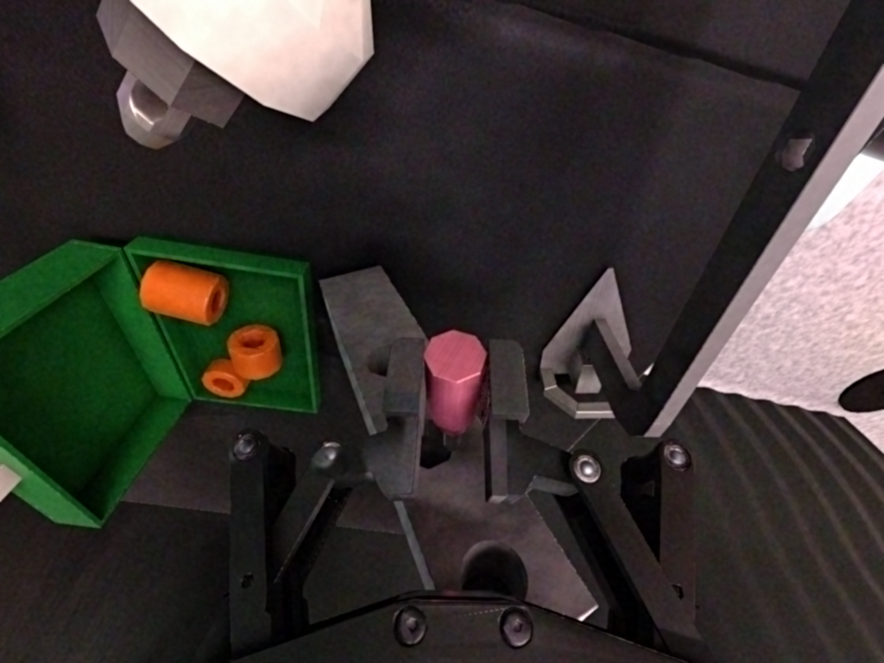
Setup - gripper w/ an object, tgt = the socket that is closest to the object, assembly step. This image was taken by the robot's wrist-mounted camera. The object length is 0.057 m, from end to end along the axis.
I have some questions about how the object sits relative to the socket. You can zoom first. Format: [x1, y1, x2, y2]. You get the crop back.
[340, 310, 550, 520]
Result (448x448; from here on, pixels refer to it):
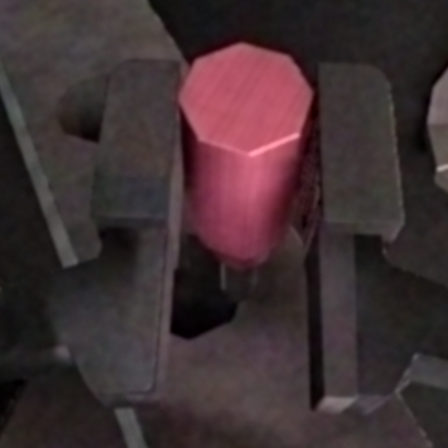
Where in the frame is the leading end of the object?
(238, 295)
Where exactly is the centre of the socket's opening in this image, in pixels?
(188, 283)
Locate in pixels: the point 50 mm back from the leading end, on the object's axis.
(244, 130)
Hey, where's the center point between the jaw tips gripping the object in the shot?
(245, 98)
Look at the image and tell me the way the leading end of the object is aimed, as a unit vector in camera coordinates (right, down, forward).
[0.01, 0.63, 0.78]
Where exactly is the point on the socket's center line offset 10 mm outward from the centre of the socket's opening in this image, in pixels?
(185, 250)
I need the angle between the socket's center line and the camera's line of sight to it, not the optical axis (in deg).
31°
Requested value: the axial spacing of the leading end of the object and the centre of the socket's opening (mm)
1 mm
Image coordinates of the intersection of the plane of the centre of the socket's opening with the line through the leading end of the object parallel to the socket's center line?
(238, 298)
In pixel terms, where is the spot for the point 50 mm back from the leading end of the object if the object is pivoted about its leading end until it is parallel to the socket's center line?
(239, 80)
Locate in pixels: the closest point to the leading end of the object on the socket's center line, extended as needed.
(188, 281)
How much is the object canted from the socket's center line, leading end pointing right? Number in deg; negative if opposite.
0
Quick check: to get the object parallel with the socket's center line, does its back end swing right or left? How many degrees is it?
0°
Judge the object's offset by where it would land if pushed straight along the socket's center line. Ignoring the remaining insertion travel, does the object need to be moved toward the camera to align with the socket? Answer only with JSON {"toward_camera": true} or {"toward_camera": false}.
{"toward_camera": false}
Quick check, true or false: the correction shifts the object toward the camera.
False
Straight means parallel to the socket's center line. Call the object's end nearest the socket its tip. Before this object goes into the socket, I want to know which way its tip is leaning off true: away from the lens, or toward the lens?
Away from the lens
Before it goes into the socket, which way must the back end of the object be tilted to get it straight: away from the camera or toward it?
The back end must be tilted 9° away from the camera.
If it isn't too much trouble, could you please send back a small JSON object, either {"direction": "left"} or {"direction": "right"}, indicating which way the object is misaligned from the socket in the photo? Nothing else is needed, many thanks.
{"direction": "right"}
